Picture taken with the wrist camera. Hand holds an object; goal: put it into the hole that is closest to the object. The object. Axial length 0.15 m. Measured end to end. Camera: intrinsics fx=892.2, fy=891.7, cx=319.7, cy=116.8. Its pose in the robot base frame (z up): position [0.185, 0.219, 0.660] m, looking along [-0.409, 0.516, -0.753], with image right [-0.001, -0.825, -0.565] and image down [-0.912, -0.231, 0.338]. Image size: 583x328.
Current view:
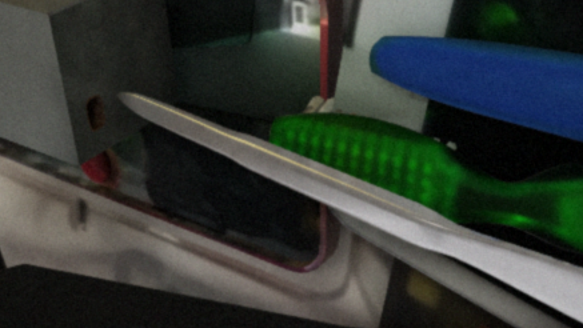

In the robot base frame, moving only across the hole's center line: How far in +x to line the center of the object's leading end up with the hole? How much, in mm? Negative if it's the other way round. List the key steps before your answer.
Move down in the image ≈ 5.3 mm, along [-0.84, 0.00, 0.54]
Move away from the camera ≈ -3.9 mm, along [-0.54, 0.00, -0.84]
x: 5.3 × -0.84 + -3.9 × -0.54 = -2.3 mm
So: -2.3
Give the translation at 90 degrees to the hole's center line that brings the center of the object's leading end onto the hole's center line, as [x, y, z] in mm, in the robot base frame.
[-2.3, 0.0, 6.2]
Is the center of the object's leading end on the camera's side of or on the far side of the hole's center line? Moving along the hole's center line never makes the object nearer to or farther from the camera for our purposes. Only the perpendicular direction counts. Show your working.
Leading end at (118, 95), hole at (95, 113)
Gap along the axis ≈ 1.0 mm
Pushed straight in, it lands at (115, 94)
Its miss has a component of 12.5 px away from the camera
Scale that way ≈ 3.18 px/mm
Offset = 12.5 / 3.18 = 3.9 mm
So: far side
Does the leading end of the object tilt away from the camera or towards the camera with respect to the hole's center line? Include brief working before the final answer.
If it were straight, the object would be seen about 46° from end-on
It's seen about 29° from end-on
Its back end leans 46 - 29 = 17° towards the camera, so its leading end points away from the camera
So: away
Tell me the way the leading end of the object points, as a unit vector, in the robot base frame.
[-0.11, 0.95, -0.29]
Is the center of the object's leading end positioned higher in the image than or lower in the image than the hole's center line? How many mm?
5.3 mm higher
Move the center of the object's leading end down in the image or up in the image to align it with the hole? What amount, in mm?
5.3 mm down
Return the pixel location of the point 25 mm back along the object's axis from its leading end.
(173, 119)
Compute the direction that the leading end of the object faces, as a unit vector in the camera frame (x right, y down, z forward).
[-0.62, -0.21, 0.75]
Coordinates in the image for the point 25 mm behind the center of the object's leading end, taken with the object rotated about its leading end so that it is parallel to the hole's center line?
(201, 121)
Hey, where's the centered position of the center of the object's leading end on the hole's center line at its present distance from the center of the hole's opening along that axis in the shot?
(99, 114)
